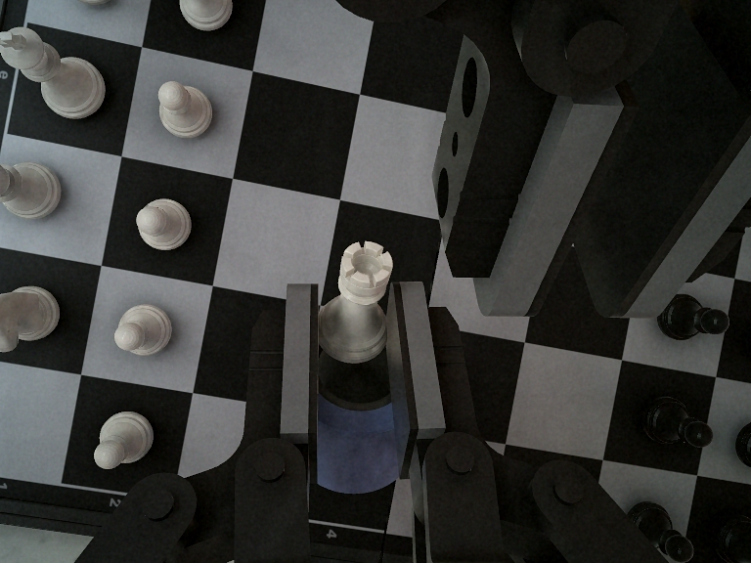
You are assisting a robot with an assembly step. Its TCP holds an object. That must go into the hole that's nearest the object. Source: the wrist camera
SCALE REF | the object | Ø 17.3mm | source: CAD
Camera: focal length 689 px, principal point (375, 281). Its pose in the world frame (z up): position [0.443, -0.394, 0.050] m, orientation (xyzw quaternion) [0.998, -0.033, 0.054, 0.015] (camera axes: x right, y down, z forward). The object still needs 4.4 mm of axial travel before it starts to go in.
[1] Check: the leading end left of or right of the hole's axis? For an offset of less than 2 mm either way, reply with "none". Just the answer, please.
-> left
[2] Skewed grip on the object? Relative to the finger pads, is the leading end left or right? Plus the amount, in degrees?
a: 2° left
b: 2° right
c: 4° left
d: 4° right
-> c
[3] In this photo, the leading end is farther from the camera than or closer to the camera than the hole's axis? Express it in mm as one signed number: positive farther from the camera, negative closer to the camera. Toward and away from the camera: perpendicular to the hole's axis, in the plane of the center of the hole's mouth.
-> 6.7
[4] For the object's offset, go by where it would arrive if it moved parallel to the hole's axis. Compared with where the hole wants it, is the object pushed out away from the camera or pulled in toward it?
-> Pushed out
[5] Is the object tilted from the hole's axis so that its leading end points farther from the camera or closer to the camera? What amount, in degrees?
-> 6° farther
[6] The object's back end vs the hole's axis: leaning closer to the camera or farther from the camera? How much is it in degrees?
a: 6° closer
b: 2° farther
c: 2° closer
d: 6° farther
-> a
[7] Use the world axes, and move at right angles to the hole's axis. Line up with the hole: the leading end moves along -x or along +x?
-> +x
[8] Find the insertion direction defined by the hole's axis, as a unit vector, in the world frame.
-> [-0.04, -0.67, -0.74]
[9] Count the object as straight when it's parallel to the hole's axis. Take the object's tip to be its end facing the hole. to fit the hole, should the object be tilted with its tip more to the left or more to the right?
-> right
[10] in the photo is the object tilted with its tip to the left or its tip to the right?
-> left
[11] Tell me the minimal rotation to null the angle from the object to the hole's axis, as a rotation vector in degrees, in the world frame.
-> [-7, -2, 2]
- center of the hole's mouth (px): (359, 366)
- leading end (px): (351, 332)
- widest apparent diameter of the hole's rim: 84 px
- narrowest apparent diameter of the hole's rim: 70 px
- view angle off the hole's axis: 34°
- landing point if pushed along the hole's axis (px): (350, 342)
